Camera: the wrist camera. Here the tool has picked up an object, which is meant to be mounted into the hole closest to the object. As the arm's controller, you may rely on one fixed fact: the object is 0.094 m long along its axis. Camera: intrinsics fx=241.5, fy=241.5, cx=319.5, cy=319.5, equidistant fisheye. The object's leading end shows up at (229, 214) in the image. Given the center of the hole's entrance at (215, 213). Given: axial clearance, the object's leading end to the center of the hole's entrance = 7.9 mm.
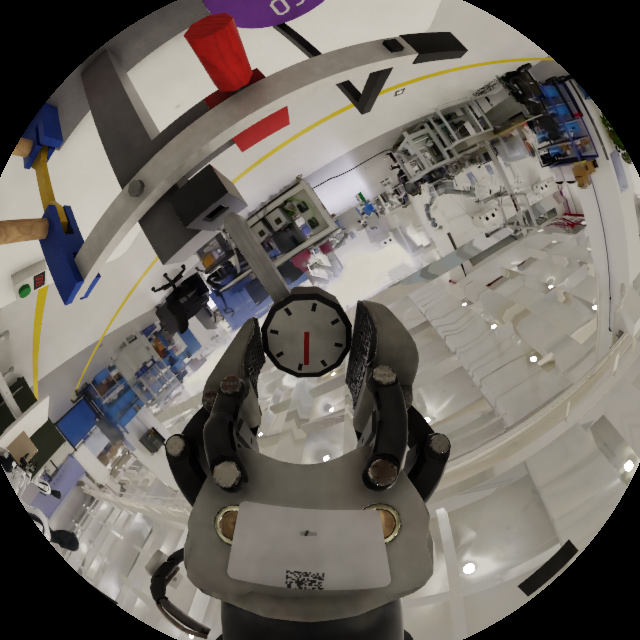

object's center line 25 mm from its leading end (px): (255, 255)
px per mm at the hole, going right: 1.9
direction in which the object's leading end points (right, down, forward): [-0.53, -0.80, -0.28]
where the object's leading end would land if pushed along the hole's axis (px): (221, 203)

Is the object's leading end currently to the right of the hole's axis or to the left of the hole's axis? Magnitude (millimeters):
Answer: 5 mm right

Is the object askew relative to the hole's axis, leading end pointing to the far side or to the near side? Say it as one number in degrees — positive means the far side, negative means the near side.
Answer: 0

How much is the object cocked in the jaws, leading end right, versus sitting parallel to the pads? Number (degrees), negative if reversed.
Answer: -31

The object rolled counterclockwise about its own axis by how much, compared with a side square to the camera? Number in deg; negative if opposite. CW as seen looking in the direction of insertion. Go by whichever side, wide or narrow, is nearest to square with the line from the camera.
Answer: 12

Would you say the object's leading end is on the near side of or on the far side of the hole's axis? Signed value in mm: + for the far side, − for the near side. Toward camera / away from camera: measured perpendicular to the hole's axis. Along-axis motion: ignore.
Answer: -9
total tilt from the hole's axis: 1 degree
